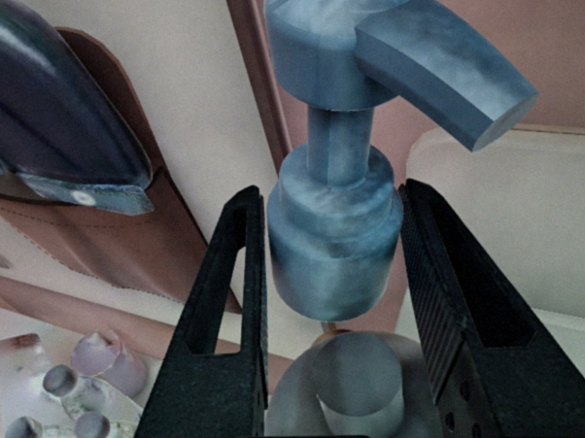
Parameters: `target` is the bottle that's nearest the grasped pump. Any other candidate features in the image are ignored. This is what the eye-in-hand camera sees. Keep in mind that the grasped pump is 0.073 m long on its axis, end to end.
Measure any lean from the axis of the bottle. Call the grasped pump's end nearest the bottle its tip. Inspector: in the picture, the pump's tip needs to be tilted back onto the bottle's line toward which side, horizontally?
Right
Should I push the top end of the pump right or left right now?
Left
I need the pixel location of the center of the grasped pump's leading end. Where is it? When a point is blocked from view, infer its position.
[329, 273]
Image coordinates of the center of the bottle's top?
[355, 372]
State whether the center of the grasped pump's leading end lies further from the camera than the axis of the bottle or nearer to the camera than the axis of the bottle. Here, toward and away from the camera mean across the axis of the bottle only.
Further
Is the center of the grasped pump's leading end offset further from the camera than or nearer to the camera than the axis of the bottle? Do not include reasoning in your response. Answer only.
Further
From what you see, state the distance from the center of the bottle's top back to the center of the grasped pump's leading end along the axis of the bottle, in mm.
18.4 mm
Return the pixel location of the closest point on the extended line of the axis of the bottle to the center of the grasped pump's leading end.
[348, 340]
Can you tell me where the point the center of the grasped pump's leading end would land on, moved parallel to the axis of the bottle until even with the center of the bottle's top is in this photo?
[338, 310]
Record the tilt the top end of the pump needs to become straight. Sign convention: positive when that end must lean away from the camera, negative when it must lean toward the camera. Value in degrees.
2°
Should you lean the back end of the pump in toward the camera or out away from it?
away
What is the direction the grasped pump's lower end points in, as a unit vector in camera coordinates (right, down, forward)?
[0.03, 0.57, 0.82]
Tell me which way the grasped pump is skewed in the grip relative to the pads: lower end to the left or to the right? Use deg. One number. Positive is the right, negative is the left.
0
